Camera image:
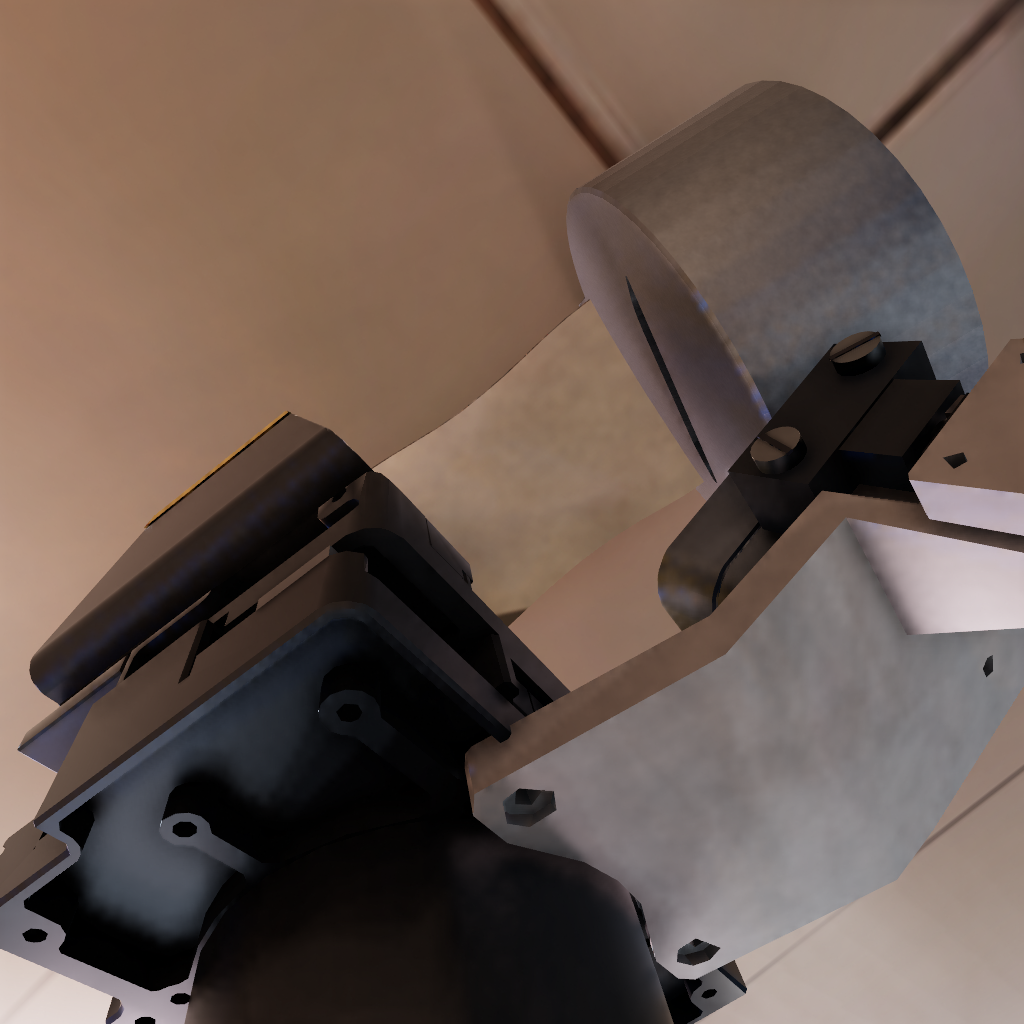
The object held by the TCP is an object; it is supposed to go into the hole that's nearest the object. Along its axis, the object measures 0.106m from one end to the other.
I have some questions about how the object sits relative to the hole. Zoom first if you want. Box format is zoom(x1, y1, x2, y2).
zoom(400, 200, 780, 580)
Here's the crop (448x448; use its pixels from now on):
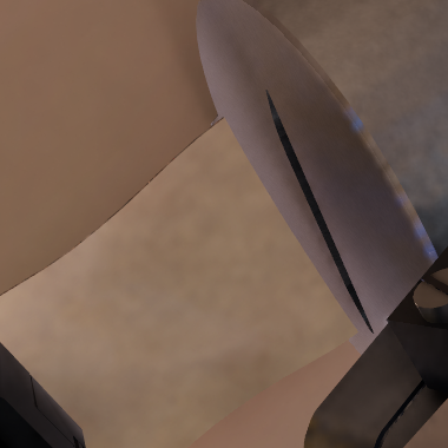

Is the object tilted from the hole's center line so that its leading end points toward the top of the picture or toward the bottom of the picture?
Up

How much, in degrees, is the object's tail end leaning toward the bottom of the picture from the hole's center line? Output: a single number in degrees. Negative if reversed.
5

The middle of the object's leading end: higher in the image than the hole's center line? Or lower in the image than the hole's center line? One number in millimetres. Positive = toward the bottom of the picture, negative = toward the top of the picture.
-0.9

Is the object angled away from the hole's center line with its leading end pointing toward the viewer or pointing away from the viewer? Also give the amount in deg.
Toward, 2 degrees

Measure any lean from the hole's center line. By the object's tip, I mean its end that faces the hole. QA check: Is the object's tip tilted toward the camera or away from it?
The tip is tilted 2° toward the camera.

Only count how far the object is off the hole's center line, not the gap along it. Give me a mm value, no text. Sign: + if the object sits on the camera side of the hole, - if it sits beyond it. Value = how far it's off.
-2.1

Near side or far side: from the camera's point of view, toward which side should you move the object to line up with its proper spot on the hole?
Near side

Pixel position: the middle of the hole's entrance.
x=319, y=218

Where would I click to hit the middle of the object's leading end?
x=294, y=228

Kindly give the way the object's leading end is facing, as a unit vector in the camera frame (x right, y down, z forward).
[0.81, -0.59, -0.08]

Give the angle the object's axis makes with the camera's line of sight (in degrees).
80 degrees

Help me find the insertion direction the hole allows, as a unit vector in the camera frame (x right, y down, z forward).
[0.85, -0.52, -0.04]

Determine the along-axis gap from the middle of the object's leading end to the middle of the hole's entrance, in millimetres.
4.7 mm

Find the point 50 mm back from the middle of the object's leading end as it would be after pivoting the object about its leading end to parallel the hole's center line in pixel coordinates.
x=84, y=356

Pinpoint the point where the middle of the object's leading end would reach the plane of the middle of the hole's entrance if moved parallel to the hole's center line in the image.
x=314, y=216
